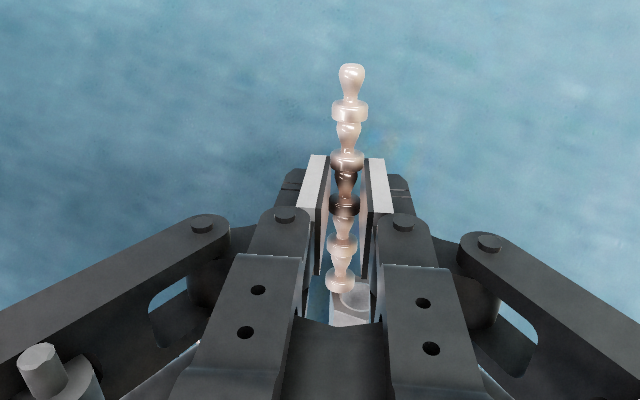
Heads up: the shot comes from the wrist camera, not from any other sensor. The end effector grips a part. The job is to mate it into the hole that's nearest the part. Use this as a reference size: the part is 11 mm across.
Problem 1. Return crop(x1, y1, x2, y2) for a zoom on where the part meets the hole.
crop(290, 200, 430, 340)
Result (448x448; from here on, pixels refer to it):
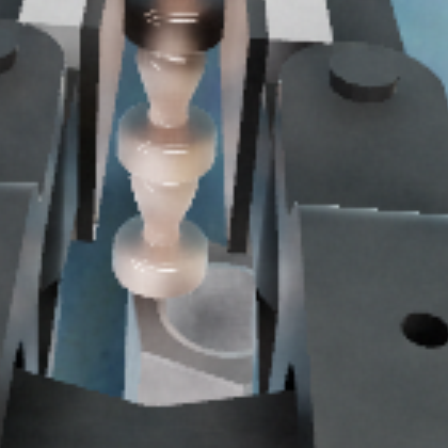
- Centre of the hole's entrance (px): (224, 308)
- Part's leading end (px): (159, 270)
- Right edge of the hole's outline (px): (283, 313)
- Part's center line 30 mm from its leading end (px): (172, 49)
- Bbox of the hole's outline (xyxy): [165, 267, 283, 351]
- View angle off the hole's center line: 46.6°
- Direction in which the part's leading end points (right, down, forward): [-0.02, 0.89, 0.45]
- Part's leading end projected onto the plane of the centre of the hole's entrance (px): (158, 278)

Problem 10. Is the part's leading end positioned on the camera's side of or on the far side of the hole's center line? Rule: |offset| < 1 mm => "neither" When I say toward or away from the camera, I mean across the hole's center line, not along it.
Far side

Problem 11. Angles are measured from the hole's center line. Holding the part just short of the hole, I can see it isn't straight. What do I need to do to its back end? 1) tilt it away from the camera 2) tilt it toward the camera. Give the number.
2

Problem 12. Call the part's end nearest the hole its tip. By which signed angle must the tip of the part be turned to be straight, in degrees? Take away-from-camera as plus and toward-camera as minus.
+3.5°
